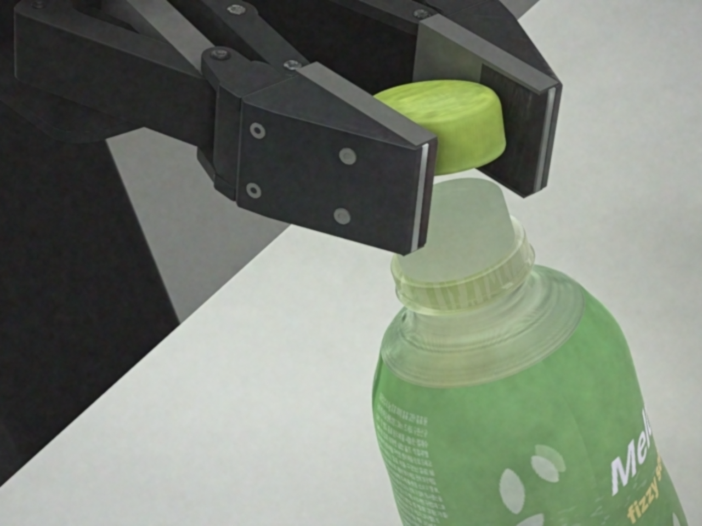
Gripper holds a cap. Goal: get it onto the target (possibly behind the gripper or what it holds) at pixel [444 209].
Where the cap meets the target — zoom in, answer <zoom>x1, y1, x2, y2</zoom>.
<zoom>290, 20, 560, 290</zoom>
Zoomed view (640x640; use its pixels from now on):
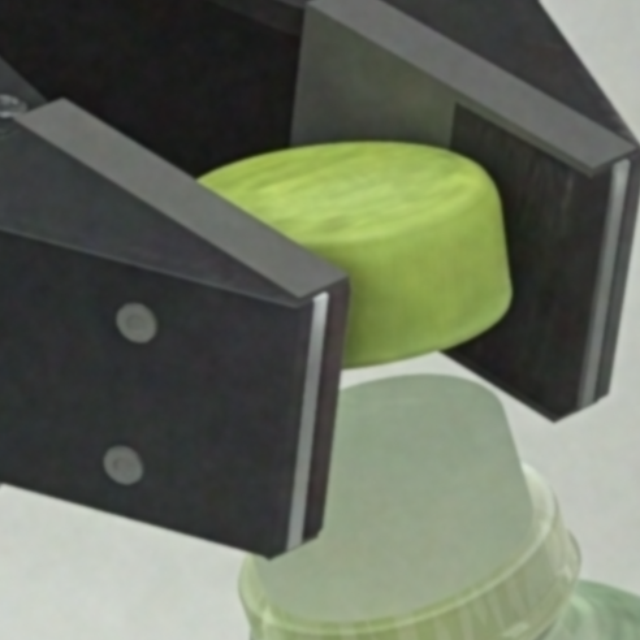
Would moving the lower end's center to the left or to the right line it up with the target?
left
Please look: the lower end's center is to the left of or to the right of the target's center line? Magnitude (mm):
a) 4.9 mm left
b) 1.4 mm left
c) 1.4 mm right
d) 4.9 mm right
c
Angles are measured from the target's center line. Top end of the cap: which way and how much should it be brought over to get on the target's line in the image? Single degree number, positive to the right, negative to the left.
-11°
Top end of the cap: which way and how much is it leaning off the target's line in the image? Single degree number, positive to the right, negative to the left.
11°
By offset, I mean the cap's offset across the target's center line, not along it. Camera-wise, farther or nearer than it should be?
Farther
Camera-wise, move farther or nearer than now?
Nearer
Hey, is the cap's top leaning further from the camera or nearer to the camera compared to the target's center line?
further
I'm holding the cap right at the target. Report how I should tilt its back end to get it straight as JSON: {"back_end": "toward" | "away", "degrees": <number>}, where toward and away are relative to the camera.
{"back_end": "toward", "degrees": 8}
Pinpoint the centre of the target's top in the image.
[366, 450]
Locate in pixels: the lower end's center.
[339, 313]
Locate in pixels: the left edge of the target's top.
[229, 494]
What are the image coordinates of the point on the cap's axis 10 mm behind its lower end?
[328, 207]
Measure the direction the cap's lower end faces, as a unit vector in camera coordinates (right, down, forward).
[0.12, 0.92, 0.37]
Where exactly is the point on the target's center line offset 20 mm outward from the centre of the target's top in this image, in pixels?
[306, 261]
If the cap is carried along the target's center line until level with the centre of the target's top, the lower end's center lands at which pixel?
[380, 441]
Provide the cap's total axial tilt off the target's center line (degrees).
13°
